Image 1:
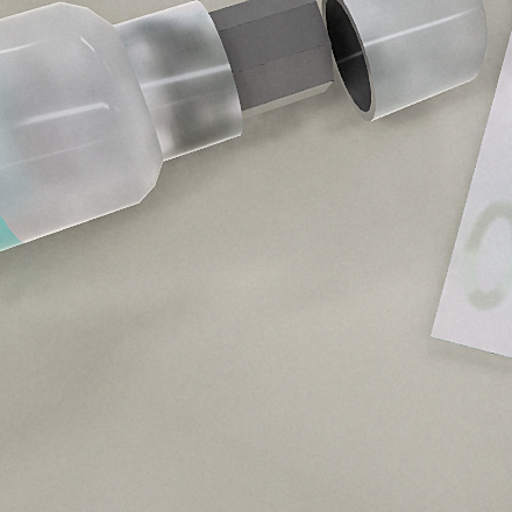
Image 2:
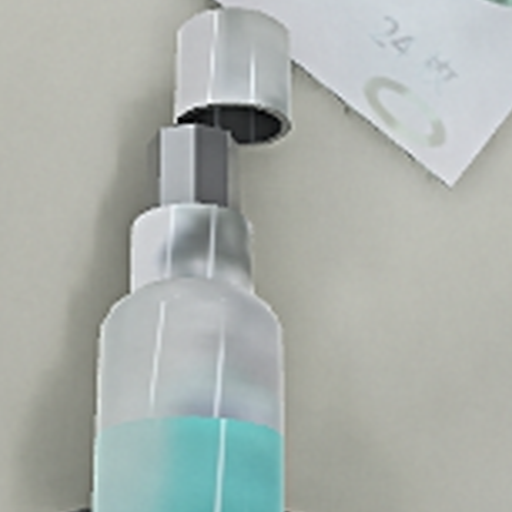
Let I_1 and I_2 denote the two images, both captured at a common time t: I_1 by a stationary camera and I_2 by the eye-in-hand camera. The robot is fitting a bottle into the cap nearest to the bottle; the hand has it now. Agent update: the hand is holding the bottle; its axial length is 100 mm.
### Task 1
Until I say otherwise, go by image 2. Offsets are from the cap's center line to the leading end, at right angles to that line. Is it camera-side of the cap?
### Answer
No.
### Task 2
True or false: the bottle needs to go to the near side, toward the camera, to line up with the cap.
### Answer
True
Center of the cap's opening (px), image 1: [347, 56]
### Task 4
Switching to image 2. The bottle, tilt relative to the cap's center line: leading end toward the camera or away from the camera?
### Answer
Away
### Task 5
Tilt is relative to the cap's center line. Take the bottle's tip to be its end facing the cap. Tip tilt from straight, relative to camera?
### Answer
7° away from the camera.
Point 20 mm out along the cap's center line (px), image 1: [249, 95]
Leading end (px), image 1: [312, 40]
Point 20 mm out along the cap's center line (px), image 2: [232, 214]
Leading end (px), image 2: [192, 146]
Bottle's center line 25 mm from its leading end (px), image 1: [192, 78]
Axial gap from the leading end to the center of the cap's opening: 3.7 mm
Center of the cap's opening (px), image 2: [233, 126]
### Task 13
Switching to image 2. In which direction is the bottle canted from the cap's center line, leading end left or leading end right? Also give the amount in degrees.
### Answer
Left, 1°
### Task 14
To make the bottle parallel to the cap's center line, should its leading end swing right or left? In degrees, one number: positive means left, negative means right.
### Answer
-1
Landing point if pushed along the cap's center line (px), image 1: [330, 33]
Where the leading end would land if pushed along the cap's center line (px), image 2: [193, 130]
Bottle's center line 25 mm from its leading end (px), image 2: [192, 252]
